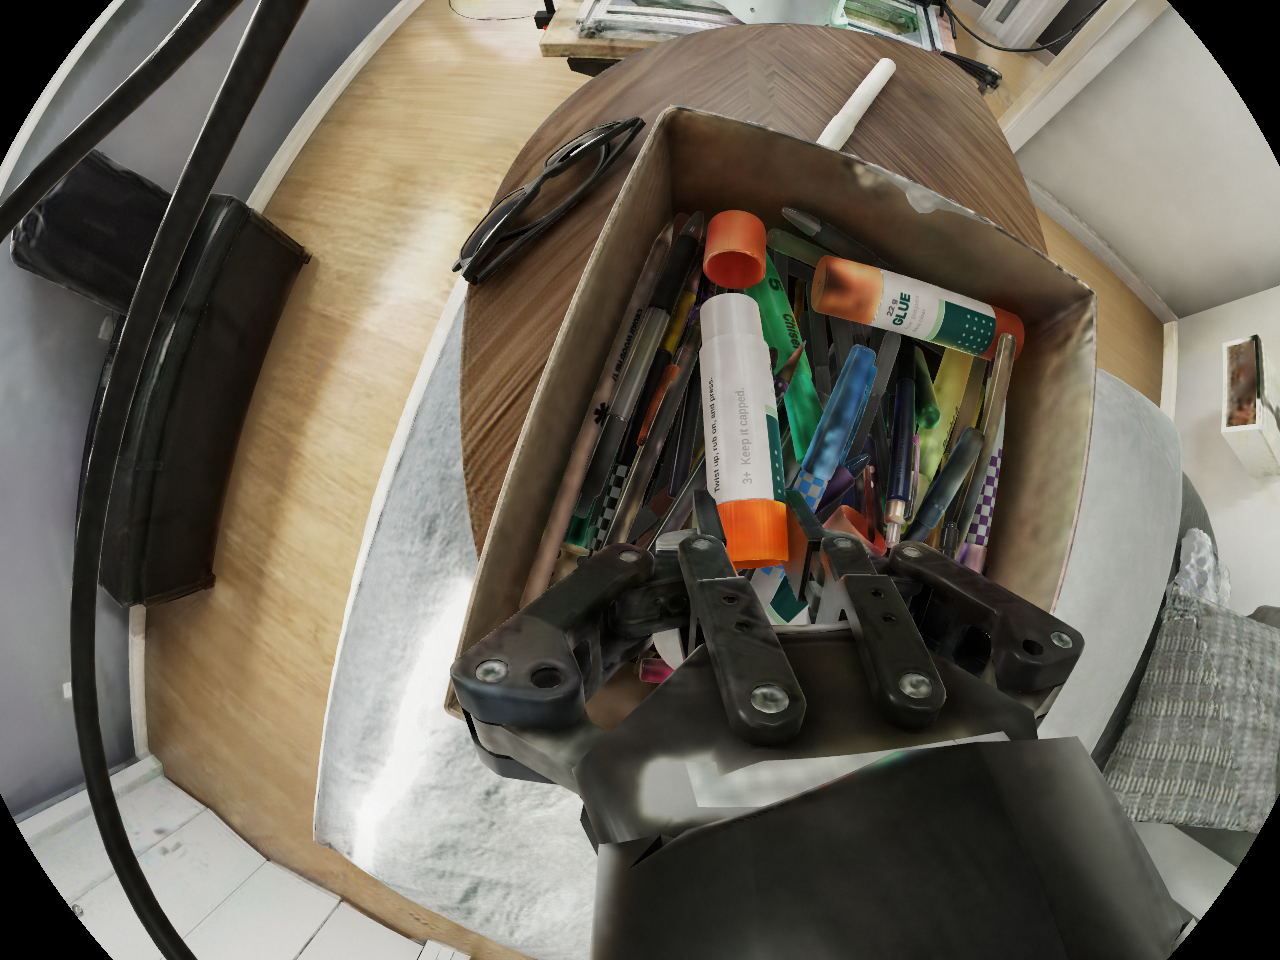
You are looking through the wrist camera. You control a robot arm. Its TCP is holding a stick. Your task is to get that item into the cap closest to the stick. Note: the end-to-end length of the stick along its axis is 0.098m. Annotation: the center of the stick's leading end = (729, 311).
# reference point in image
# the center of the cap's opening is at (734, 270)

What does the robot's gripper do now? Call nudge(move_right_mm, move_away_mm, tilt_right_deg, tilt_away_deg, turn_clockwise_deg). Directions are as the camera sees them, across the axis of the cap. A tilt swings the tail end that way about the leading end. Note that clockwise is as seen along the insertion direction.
nudge(0.8, -0.1, -9, 1, 0)
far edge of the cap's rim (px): (733, 287)
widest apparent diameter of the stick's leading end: 59 px
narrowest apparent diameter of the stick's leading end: 34 px
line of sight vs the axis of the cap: 49°
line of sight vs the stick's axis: 54°
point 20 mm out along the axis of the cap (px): (731, 307)
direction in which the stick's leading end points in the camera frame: [-0.01, -0.96, 0.29]
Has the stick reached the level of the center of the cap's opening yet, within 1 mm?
no
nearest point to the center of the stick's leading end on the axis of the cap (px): (731, 311)
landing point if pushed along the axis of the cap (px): (732, 270)
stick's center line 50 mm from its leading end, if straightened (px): (719, 426)
